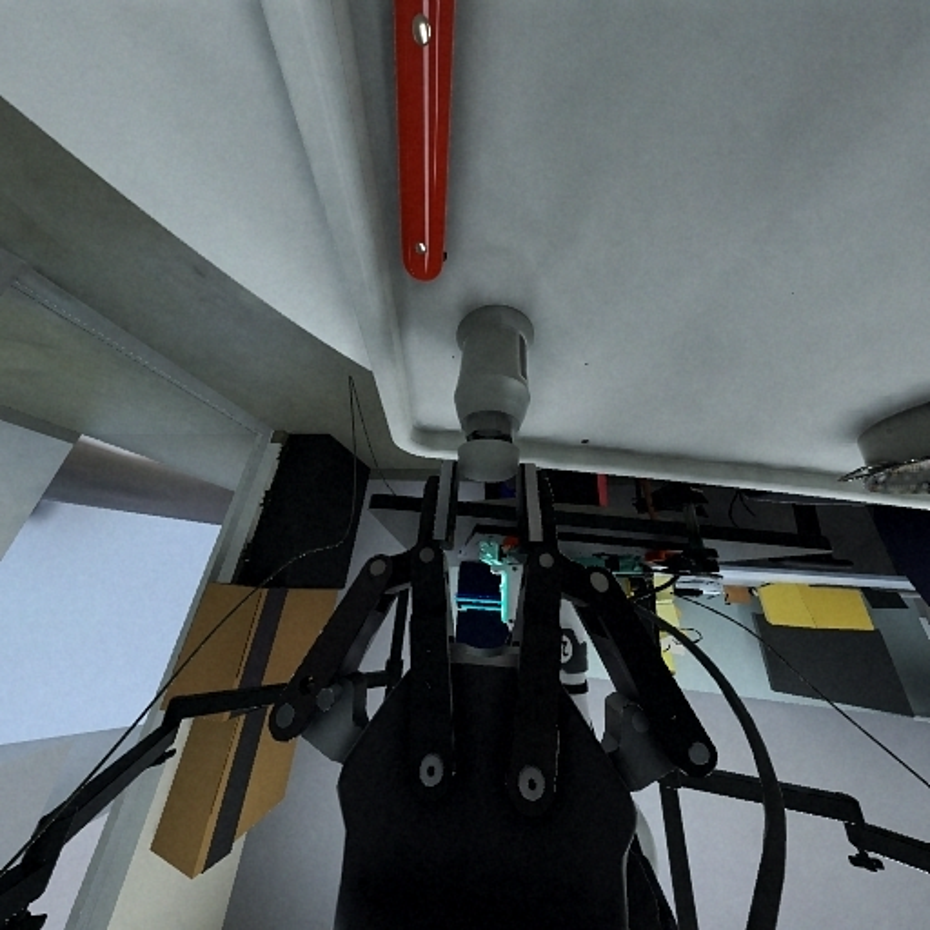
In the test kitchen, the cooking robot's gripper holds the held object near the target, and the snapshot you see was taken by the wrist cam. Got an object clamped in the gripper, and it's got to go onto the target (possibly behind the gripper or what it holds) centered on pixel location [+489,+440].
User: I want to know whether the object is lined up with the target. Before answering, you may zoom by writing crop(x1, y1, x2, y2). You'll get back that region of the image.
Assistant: crop(380, 390, 570, 580)
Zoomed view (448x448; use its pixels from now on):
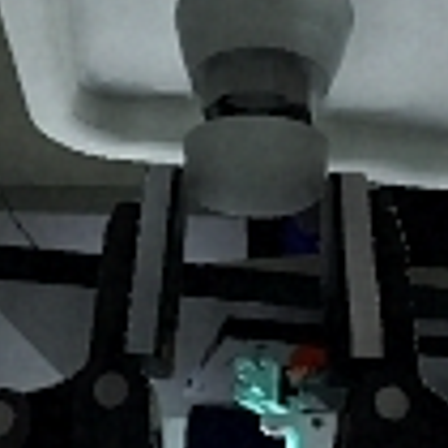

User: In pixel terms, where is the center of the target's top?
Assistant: (258, 118)

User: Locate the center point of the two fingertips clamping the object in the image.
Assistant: (254, 184)

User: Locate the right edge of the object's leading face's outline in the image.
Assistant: (330, 151)

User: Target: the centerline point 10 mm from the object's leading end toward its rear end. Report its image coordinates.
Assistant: (254, 196)

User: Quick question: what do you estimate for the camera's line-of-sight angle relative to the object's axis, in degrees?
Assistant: 65.4°

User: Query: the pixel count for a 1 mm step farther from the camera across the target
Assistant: 2.2

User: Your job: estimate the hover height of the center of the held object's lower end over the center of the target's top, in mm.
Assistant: 8.5 mm

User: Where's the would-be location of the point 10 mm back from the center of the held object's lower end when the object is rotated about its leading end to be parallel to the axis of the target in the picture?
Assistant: (253, 196)

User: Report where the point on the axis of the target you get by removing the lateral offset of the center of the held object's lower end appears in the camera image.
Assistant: (256, 156)

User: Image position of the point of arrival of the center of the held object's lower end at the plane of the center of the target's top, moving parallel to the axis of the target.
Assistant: (257, 111)

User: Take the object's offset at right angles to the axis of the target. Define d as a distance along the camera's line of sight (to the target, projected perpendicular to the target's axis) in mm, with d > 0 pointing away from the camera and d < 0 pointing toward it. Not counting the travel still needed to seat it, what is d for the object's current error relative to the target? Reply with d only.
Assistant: -3.2

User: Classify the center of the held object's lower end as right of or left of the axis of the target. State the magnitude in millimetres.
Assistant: Left, 0.2 mm

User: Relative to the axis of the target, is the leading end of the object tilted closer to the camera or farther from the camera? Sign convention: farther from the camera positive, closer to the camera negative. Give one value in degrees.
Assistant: -0.3

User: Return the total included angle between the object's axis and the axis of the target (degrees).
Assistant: 1.1°
